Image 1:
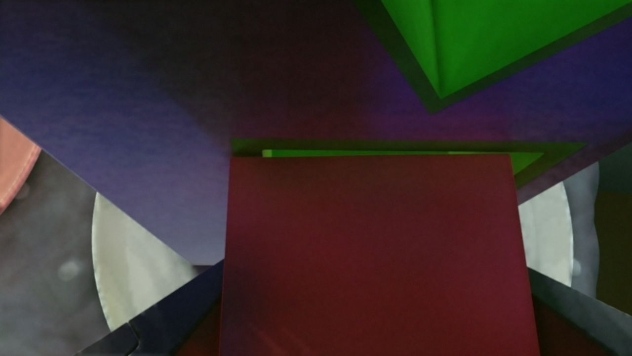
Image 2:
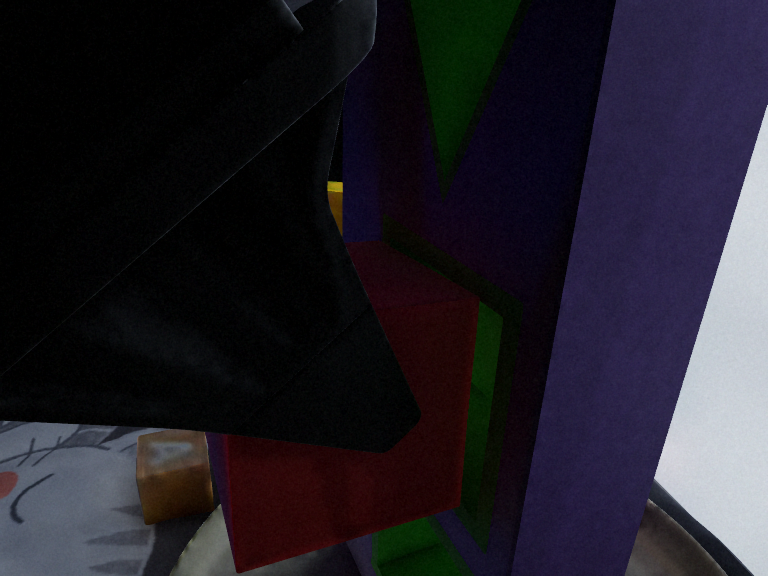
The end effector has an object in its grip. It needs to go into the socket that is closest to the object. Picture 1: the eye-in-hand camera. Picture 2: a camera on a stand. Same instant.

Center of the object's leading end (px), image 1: (360, 196)
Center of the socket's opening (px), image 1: (380, 191)
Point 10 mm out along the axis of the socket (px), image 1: (382, 236)
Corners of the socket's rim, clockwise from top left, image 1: (262, 149), (546, 152), (454, 218), (270, 217)
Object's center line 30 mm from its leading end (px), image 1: (366, 338)
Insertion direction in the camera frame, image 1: [-0.01, -0.95, 0.30]
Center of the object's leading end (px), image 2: (417, 360)
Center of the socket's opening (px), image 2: (429, 368)
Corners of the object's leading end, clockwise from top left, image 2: (380, 239), (481, 296), (461, 507), (375, 401)
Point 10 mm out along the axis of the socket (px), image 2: (392, 376)
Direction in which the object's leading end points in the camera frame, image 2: [0.91, -0.10, 0.40]
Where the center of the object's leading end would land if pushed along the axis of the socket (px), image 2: (421, 359)
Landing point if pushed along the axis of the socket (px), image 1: (360, 191)

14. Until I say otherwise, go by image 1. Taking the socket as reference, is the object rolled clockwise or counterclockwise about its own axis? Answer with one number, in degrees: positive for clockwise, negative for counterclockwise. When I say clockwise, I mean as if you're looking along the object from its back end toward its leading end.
-4.7

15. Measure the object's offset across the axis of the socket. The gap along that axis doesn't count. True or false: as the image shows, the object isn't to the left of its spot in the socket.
False

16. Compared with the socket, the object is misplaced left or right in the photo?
Left

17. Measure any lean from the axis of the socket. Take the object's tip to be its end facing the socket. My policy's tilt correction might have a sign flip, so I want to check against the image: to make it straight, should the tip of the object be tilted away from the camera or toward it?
The tip should be tilted toward the camera.

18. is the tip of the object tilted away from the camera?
yes
